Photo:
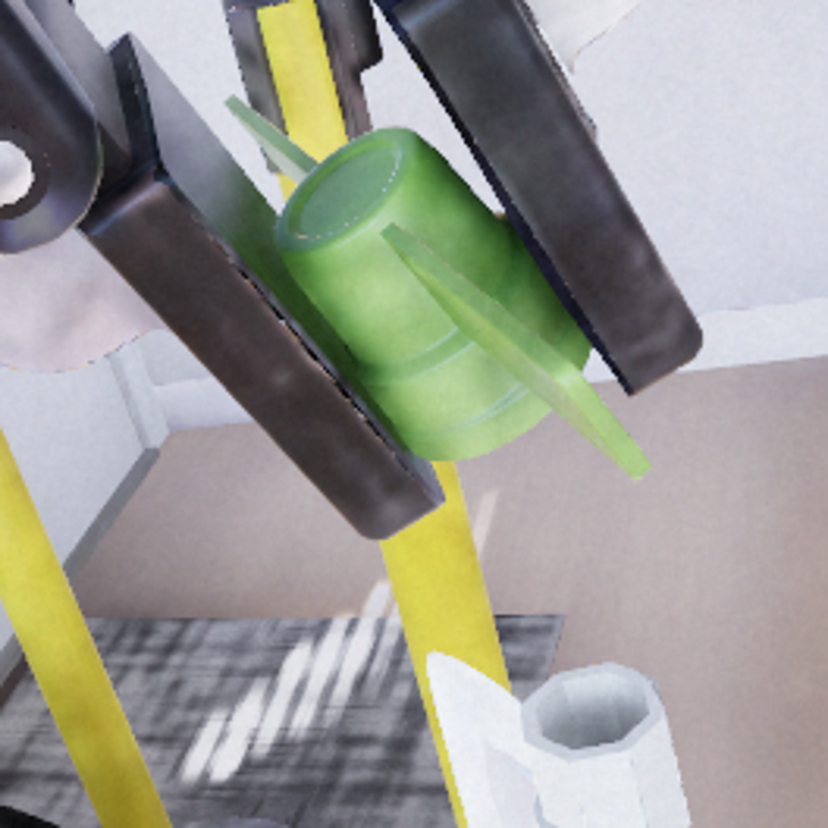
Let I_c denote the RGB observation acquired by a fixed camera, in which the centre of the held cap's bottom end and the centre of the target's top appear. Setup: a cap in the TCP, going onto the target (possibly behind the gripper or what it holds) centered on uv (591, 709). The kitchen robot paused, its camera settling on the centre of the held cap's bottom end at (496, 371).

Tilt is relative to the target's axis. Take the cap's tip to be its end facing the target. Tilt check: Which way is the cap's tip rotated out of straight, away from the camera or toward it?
The tip is rotated 10° away from the camera.

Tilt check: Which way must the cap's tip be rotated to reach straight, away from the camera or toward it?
The tip must be rotated 10° toward the camera.

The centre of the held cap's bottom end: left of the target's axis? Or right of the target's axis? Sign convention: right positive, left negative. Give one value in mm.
-0.7

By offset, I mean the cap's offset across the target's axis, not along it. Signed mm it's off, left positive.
0.7 mm

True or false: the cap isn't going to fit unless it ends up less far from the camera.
True

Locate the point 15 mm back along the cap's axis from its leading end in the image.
(382, 237)

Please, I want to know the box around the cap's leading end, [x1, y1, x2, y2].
[399, 282, 600, 465]

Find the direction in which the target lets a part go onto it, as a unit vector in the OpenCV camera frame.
[0.27, 0.85, 0.46]

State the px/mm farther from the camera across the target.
7.6

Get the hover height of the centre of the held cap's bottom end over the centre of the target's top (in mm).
30.3

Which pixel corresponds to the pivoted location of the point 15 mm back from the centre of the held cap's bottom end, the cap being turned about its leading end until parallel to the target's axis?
(450, 189)

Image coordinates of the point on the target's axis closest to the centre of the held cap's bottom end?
(511, 392)

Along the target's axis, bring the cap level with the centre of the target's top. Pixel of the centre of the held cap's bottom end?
(575, 681)

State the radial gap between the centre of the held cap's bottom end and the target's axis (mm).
4.2
